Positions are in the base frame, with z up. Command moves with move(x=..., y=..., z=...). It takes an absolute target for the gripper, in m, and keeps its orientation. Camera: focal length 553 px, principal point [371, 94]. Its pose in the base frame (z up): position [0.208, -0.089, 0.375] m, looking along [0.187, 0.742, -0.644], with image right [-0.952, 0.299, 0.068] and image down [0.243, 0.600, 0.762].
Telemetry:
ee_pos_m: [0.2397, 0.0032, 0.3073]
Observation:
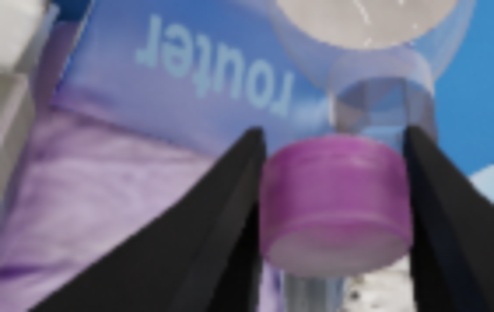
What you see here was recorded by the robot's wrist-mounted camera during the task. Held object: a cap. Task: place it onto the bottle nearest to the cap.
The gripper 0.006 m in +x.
move(x=0.2457, y=0.0032, z=0.3073)
